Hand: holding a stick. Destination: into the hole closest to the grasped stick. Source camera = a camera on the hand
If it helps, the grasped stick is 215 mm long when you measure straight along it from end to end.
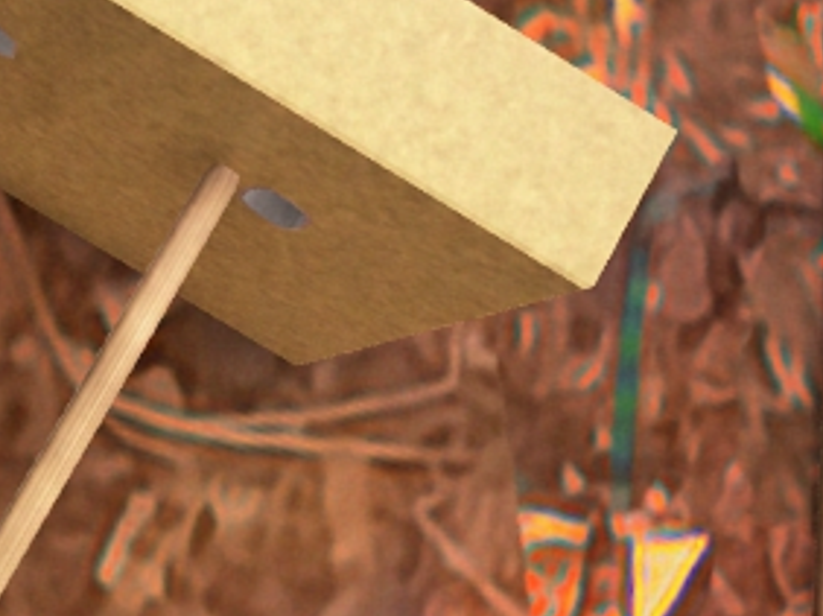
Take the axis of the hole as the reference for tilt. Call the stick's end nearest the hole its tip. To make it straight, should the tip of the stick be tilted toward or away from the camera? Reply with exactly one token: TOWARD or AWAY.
AWAY
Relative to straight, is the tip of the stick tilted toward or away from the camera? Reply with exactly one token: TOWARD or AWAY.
TOWARD
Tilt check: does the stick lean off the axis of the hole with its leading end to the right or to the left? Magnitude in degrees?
1° right
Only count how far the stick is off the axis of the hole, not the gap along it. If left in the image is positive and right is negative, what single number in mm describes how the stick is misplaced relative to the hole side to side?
+8.9 mm
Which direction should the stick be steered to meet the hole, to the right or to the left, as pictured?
It should be steered to the right.
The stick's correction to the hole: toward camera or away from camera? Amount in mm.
Away from camera, 5.8 mm.
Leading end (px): (225, 171)
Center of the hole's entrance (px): (274, 208)
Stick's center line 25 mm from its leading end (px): (138, 320)
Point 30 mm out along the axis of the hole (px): (177, 380)
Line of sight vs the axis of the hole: 66°
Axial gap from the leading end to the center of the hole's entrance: 0.9 mm
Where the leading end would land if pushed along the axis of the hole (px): (228, 166)
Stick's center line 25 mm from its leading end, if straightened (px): (141, 318)
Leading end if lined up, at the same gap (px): (271, 214)
